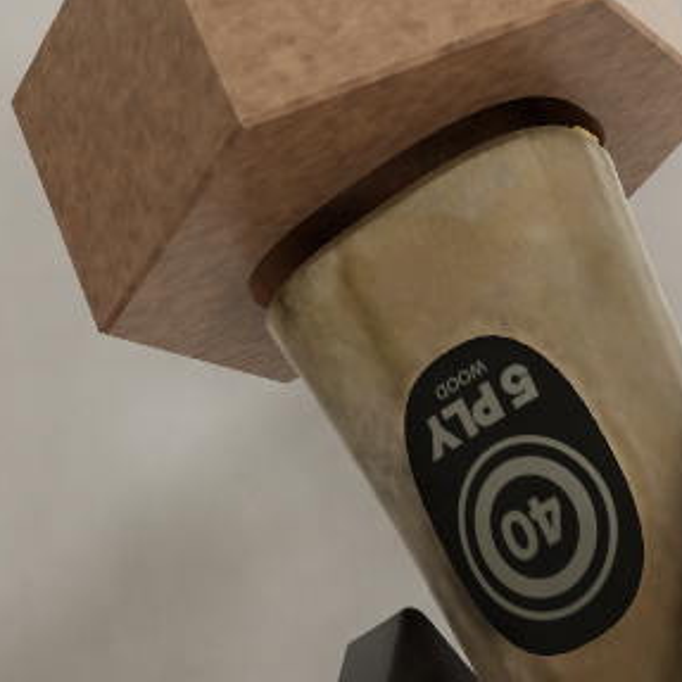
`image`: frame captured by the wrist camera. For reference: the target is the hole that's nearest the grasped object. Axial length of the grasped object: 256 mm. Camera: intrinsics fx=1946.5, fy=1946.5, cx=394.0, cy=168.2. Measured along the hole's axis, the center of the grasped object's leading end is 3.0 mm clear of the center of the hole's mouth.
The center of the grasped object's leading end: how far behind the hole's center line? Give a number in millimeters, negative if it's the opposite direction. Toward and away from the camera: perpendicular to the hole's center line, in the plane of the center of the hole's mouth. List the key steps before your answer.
Leading end at (430, 227), hole at (424, 213)
Gap along the axis ≈ 3.0 mm
Pushed straight in, it lands at (417, 200)
Its miss has a component of 14.0 px toward the viewer
Scale that way ≈ 4.53 px/mm
Offset = 14.0 / 4.53 = 3.1 mm
Answer: -3.1

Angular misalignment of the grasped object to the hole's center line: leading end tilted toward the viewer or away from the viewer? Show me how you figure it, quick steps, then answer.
If it were straight, the grasped object would be seen about 66° from end-on
It's seen about 68° from end-on
Its tail end leans 68 - 66 = 2° away from the viewer, so its leading end points toward the viewer
Answer: Toward
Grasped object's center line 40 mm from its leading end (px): (627, 633)
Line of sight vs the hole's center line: 66°
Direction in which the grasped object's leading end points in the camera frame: [-0.40, -0.82, 0.41]
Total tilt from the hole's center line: 2°
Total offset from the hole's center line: 3.1 mm
